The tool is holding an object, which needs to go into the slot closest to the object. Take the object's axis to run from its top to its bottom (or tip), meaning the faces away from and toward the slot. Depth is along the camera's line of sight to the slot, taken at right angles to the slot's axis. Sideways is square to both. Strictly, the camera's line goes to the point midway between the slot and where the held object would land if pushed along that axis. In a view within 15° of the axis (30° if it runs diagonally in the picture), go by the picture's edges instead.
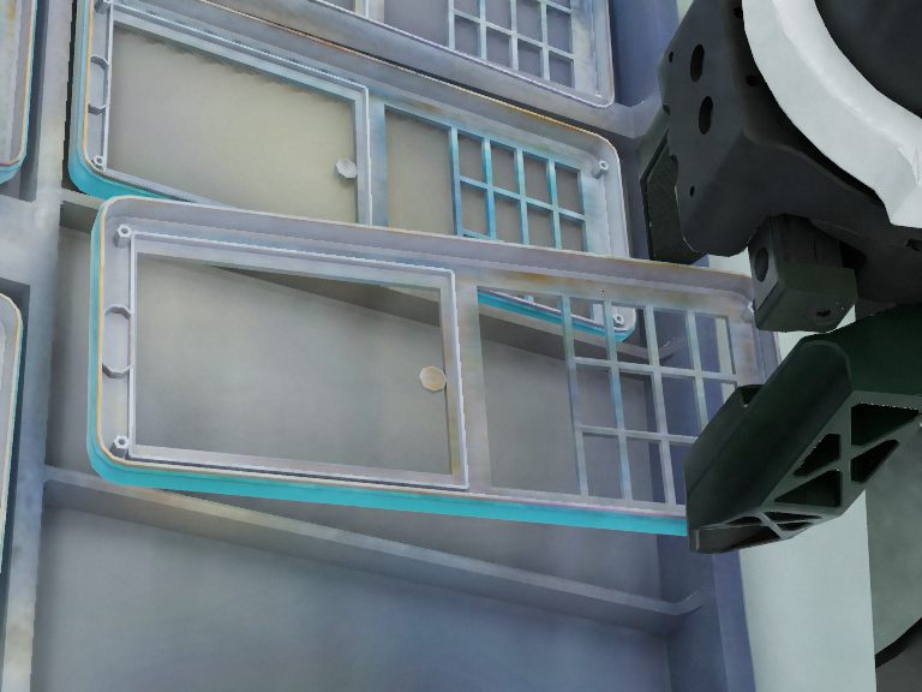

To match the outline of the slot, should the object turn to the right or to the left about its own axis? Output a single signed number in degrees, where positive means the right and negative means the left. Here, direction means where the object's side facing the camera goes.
-1
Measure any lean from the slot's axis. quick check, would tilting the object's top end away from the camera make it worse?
no
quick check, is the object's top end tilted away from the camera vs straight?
no
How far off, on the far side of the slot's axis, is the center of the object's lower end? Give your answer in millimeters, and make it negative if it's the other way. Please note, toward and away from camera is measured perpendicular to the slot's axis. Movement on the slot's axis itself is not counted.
-18.1
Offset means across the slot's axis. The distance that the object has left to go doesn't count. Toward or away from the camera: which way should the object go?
Away from the camera
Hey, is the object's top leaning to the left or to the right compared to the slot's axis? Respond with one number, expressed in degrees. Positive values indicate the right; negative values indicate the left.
-8
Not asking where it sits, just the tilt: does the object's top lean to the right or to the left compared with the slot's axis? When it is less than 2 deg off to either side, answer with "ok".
Left
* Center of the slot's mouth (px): (384, 407)
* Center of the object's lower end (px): (444, 383)
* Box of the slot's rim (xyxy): [45, 193, 695, 608]
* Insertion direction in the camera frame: [-0.50, 0.50, 0.70]
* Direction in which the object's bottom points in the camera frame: [-0.30, 0.50, 0.81]
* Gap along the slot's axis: 34.9 mm
